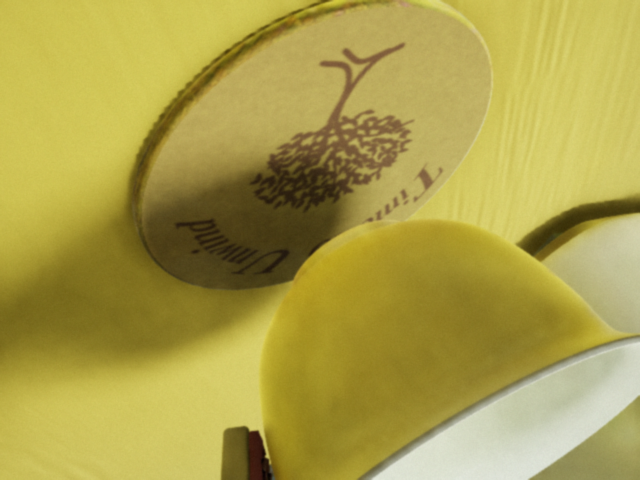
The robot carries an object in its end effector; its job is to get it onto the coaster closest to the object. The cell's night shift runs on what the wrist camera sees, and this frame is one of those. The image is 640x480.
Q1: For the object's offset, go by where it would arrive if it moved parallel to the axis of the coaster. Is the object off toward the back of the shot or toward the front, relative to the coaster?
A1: Toward the back
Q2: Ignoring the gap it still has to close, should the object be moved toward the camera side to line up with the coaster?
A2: Yes
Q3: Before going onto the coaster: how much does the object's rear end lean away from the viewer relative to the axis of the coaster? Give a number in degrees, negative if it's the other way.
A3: -1.2
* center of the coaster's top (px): [327, 170]
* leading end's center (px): [352, 266]
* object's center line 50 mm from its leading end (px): [464, 448]
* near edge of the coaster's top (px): [256, 48]
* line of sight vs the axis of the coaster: 56.3°
